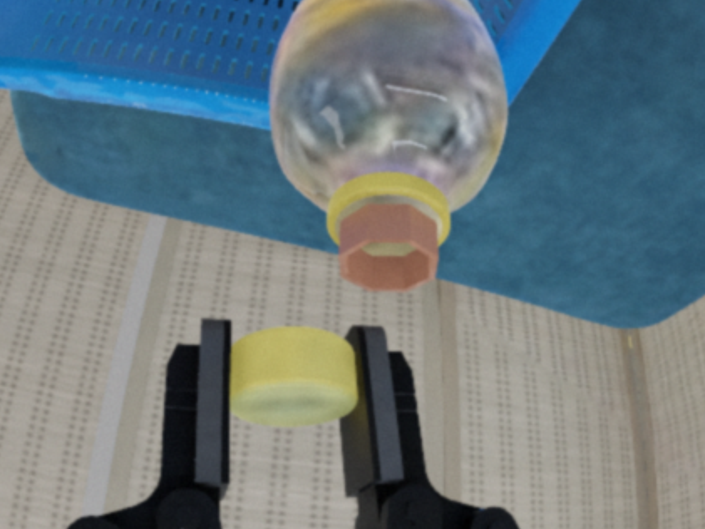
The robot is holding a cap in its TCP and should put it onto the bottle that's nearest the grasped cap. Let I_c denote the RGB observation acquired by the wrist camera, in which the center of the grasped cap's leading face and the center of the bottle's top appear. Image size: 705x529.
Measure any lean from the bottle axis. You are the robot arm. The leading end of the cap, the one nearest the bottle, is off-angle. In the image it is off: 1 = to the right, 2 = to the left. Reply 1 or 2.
2
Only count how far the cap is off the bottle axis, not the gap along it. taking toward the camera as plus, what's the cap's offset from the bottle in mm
-11 mm
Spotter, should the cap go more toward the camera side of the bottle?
Yes
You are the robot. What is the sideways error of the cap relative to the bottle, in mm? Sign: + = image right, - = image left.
-21 mm
